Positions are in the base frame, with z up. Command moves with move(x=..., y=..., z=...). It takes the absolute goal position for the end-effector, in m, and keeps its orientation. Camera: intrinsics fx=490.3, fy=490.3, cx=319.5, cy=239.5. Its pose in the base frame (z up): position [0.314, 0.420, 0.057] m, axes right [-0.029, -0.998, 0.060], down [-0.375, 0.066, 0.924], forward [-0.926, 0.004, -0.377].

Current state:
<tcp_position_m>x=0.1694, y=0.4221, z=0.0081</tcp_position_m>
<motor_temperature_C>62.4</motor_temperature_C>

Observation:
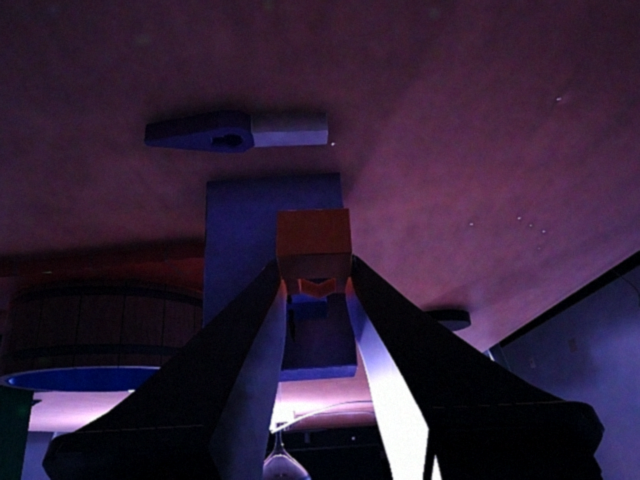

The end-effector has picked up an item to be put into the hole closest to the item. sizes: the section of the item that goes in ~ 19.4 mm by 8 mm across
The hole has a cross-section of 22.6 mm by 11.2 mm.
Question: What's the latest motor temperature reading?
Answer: 62.4 C

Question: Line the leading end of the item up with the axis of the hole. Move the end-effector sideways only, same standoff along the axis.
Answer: move(x=0.1694, y=0.4310, z=0.0082)

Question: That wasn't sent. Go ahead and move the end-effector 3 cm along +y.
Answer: move(x=0.1694, y=0.4521, z=0.0081)
